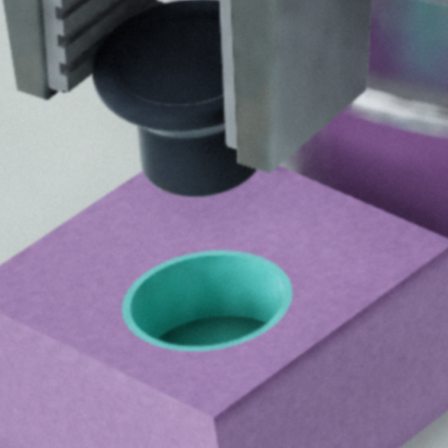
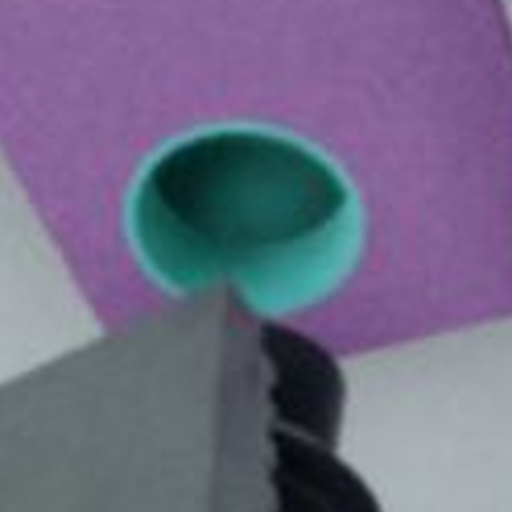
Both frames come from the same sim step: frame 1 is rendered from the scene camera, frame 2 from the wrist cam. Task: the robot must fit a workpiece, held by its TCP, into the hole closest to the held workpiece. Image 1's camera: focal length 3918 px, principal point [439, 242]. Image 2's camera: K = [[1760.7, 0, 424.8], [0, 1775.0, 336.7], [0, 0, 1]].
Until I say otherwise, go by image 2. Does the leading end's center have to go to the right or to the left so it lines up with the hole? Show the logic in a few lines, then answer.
Leading end at [252, 383], hole at [244, 224]
Gap along the axis ≈ 22.2 mm
Pushed straight in, it lands at [267, 226]
Its miss has a component of 23.6 px to the right
Scale that way ≈ 10.57 px/mm
Offset = 23.6 / 10.57 = 2.2 mm
Answer: left

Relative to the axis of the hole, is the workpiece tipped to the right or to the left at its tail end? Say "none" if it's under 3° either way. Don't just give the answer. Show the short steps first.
Leading end at [252, 383]
10 mm back along its center line: [238, 475]
If it were straight, that would be at [244, 466]
The difference has a component of 4.7 px to the left
At about 12.34 px/mm, that's 4.7 / 12.34 = 0.4 mm
Its tail end leans asin(0.4 / 10) = 2° that way, so its leading end points to the right
Answer: none

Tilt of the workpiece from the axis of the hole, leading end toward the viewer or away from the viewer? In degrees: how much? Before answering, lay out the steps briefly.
Leading end at [252, 383]
10 mm back along its center line: [238, 475]
If it were straight, that would be at [244, 466]
The difference has a component of 9.6 px away from the viewer
At about 8.78 px/mm, that's 9.6 / 8.78 = 1.1 mm
Its tail end leans asin(1.1 / 10) = 6° that way, so its leading end points toward the viewer
Answer: 6° toward
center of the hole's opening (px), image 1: [207, 300]
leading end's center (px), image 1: [203, 157]
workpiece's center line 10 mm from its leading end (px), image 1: [193, 98]
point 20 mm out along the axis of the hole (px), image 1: [189, 176]
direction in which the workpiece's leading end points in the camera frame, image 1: [0.08, 0.75, 0.66]
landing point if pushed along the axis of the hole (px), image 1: [222, 295]

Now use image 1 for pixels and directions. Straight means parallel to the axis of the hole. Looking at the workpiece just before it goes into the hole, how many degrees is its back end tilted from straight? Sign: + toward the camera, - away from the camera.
+7°

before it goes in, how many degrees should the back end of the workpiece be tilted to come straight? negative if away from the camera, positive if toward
-7°
